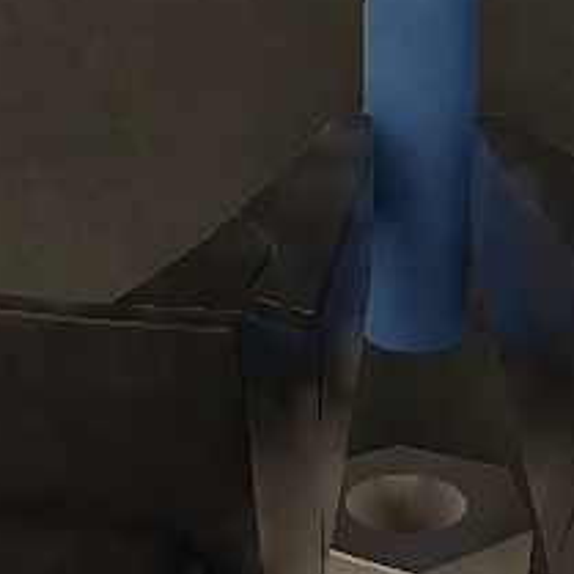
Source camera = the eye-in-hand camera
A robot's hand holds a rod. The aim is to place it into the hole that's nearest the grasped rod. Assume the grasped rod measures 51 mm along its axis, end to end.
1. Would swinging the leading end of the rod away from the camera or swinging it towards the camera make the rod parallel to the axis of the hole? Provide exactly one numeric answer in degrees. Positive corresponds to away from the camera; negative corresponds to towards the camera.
-6

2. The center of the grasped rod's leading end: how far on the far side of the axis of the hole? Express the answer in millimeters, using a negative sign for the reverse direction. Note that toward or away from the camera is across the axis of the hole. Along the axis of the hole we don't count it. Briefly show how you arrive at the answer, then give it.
Leading end at (414, 336), hole at (406, 502)
Gap along the axis ≈ 22.0 mm
Pushed straight in, it lands at (409, 470)
Its miss has a component of 31.2 px away from the camera
Scale that way ≈ 3.39 px/mm
Offset = 31.2 / 3.39 = 9.2 mm
Final answer: 9.2

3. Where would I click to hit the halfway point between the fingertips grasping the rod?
(410, 153)

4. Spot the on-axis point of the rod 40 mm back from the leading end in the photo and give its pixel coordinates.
(421, 55)

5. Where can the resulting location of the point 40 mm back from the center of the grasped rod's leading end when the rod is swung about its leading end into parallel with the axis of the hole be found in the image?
(419, 52)
